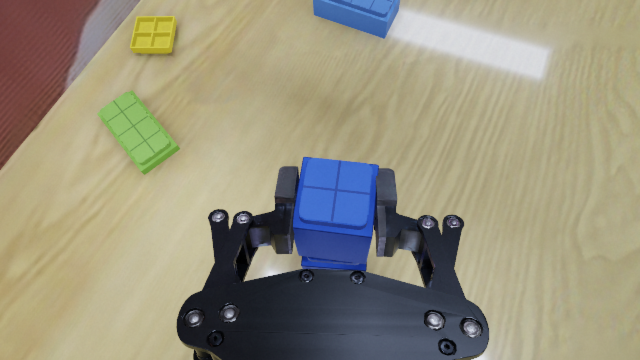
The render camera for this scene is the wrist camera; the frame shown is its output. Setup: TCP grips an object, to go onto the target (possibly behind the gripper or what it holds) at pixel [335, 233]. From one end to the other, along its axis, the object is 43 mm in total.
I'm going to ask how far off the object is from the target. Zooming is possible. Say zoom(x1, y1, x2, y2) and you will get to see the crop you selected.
zoom(280, 190, 400, 310)
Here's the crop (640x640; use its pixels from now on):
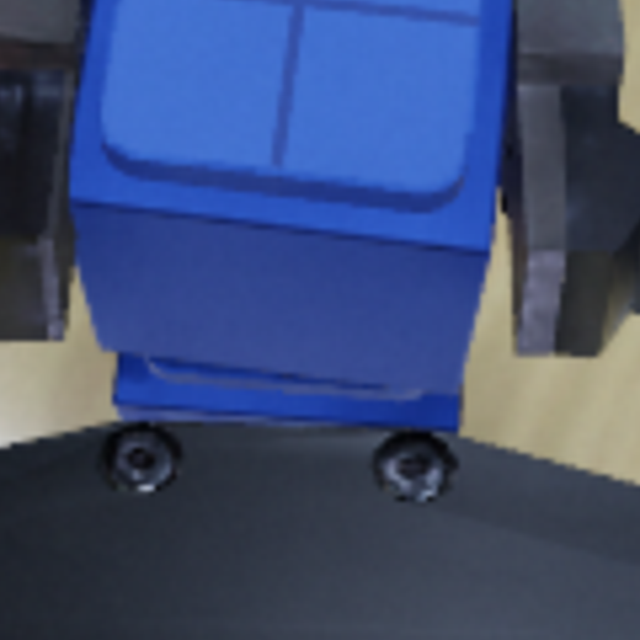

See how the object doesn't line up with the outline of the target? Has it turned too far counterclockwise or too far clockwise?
clockwise

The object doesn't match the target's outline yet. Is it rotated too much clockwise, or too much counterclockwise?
It's rotated too much clockwise.

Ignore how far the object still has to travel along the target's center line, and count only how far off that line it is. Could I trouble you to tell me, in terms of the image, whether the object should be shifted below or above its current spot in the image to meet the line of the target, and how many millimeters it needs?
Below, 2.3 mm

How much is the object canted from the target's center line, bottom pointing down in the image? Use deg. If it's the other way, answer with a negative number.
4

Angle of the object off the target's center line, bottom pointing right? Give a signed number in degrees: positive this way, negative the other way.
0

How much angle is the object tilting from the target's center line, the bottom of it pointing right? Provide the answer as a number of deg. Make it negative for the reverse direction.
0

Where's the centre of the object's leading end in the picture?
(299,200)

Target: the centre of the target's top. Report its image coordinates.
(298,234)

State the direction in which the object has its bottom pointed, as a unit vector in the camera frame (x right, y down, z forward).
[0.03, 0.43, 0.90]

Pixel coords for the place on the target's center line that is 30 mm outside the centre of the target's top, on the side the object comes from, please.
(297,136)

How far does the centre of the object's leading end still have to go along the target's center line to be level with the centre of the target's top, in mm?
Can't tell exactly when looking along the axis: roughly 0 to 11 mm. A look from the side would settle it.

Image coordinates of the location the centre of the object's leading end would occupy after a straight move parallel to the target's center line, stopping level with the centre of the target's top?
(299,209)
